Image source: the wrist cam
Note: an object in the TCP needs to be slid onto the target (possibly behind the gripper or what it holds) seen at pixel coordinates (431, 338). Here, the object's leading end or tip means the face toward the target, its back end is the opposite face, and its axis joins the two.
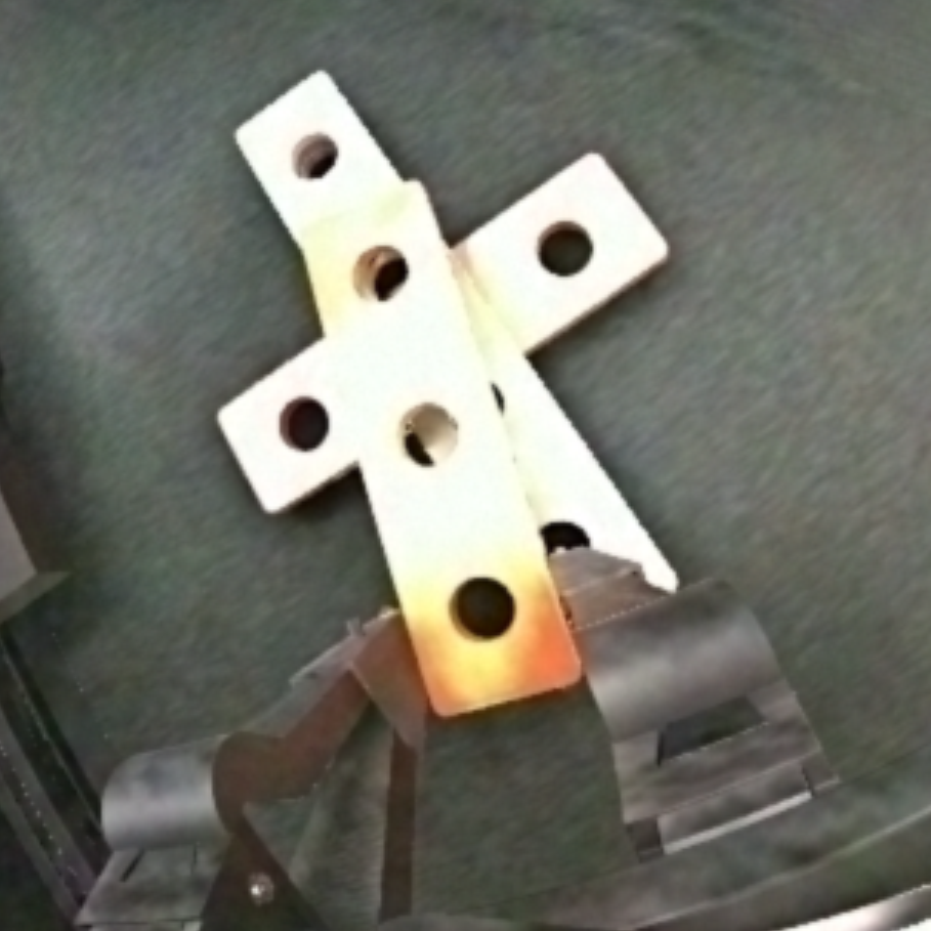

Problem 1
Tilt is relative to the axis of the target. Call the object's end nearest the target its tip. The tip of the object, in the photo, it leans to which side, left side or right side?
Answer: right
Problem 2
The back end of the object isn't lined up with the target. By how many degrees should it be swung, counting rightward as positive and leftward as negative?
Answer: +2°
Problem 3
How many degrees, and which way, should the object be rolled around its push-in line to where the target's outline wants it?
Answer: 15° counterclockwise.
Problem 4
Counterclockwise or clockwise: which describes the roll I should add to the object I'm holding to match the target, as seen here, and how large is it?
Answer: Counterclockwise, 15°.
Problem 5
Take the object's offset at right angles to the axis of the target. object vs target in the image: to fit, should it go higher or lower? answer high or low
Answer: high
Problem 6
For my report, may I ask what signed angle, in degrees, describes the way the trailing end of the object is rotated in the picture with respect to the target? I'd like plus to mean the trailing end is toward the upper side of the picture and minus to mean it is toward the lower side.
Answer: +4°
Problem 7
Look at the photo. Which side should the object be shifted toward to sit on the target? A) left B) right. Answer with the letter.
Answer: A
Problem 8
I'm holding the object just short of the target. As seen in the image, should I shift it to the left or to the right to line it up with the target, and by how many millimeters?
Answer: To the left, 2 mm
